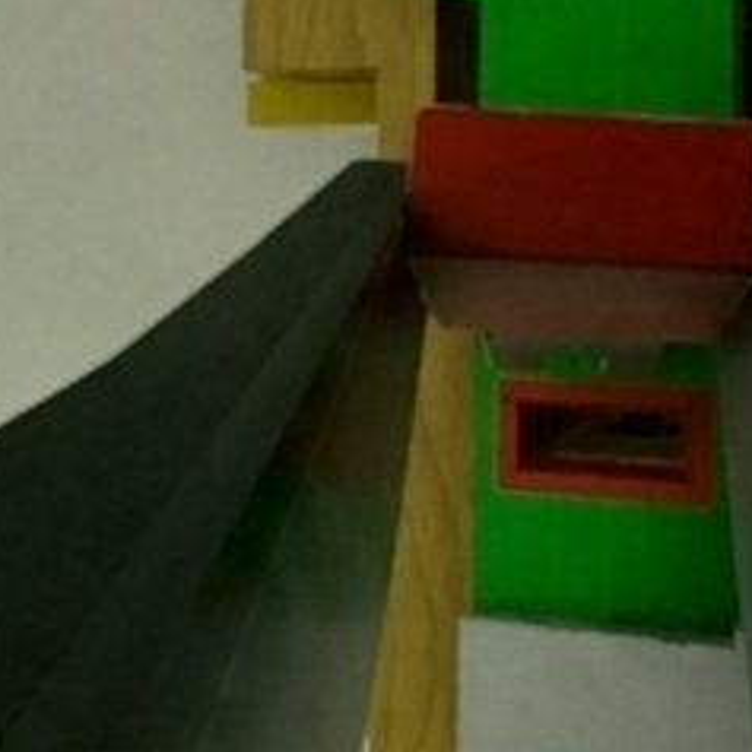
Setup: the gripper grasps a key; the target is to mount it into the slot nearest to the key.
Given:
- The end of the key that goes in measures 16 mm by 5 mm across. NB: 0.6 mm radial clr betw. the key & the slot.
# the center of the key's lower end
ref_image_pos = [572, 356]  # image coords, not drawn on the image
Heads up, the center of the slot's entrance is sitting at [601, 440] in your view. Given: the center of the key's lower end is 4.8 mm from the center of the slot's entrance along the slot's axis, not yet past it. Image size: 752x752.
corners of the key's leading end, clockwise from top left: [502, 335], [644, 343], [643, 377], [500, 368]
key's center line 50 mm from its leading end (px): [585, 194]
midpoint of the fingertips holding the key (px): [587, 149]
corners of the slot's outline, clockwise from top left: [521, 403], [685, 413], [685, 478], [520, 466]

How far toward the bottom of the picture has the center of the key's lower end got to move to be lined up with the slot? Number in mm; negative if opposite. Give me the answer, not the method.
9

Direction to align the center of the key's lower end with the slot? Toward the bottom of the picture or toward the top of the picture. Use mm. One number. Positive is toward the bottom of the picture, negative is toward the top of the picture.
9

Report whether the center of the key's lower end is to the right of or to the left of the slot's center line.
left
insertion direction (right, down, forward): [0.28, 0.06, 0.96]
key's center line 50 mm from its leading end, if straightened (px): [363, 461]
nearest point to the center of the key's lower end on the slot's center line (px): [590, 449]
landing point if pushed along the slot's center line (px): [584, 350]

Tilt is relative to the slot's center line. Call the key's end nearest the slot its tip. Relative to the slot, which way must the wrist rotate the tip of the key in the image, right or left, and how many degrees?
Right, 14.8 degrees

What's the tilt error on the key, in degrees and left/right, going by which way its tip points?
14.8° left
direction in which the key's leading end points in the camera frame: [0.01, 0.38, 0.92]

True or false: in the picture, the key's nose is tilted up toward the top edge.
False

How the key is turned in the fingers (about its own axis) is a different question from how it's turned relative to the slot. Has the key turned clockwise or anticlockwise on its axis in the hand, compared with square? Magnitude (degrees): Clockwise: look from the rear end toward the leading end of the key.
clockwise, 0.2°
